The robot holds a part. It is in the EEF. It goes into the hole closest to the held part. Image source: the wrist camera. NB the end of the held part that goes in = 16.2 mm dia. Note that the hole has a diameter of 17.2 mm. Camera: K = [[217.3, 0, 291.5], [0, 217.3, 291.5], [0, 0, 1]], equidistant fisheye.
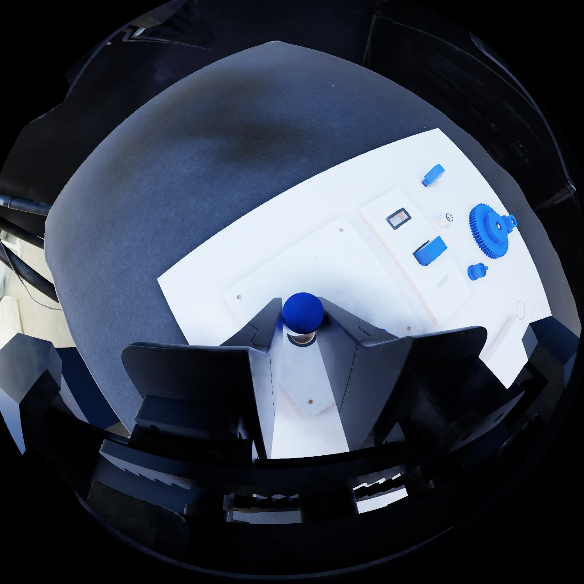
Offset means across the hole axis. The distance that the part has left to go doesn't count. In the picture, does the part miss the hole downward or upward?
It misses upward in the picture.
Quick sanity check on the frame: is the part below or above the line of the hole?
Above
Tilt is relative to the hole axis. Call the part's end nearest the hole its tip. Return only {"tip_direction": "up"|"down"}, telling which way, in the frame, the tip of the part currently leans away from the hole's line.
{"tip_direction": "down"}
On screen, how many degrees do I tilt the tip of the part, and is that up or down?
4°, up
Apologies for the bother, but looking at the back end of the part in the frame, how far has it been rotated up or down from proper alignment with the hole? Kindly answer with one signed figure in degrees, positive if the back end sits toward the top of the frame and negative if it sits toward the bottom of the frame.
+4°
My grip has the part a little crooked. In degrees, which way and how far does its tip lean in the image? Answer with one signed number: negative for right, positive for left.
4°
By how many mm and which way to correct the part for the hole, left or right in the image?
5 mm right
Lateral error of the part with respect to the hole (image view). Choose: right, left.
Left
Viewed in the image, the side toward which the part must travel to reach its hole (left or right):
Right
